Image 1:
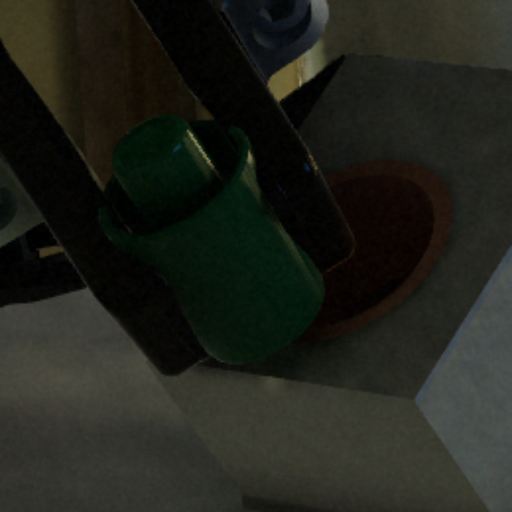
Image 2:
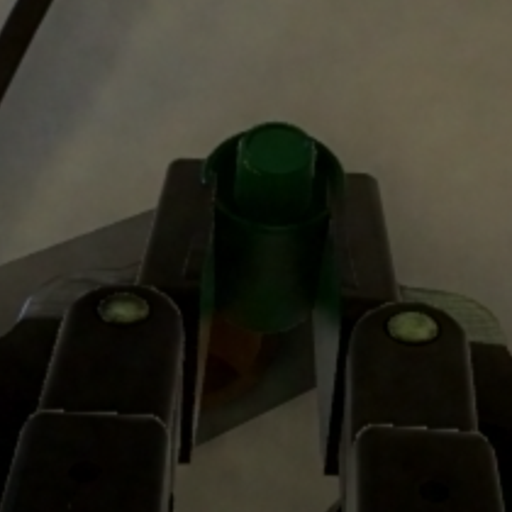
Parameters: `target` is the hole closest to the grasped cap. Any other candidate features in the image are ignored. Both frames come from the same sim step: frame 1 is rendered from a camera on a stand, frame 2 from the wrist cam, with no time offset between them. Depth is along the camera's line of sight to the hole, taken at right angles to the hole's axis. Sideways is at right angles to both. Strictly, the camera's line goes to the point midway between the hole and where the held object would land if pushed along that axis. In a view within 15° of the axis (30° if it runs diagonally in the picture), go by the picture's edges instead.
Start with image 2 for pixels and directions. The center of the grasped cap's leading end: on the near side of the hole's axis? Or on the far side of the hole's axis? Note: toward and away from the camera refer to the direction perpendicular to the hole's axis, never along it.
far side
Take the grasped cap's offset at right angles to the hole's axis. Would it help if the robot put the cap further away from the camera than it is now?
No
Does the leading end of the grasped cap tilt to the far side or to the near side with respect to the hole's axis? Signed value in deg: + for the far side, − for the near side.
+4
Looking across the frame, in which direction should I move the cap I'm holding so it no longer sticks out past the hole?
To the left.
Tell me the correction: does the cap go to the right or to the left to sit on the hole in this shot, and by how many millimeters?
To the left, 11 millimeters
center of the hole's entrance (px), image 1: x=342, y=250
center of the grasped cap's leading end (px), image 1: x=265, y=315
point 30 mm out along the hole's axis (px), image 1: x=222, y=73
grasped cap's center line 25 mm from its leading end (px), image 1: x=158, y=159
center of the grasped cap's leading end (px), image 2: x=263, y=288
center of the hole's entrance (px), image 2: x=177, y=329
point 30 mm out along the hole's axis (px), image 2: x=186, y=160
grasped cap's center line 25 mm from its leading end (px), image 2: x=276, y=160
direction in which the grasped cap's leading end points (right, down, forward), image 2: [-0.10, 0.81, 0.57]
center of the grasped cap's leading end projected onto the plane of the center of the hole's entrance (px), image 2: x=262, y=303
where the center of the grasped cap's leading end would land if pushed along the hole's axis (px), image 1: x=277, y=331
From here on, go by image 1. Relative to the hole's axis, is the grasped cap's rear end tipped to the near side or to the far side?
far side
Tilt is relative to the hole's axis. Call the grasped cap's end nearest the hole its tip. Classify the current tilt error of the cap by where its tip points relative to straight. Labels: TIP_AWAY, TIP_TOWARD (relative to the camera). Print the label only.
TIP_TOWARD
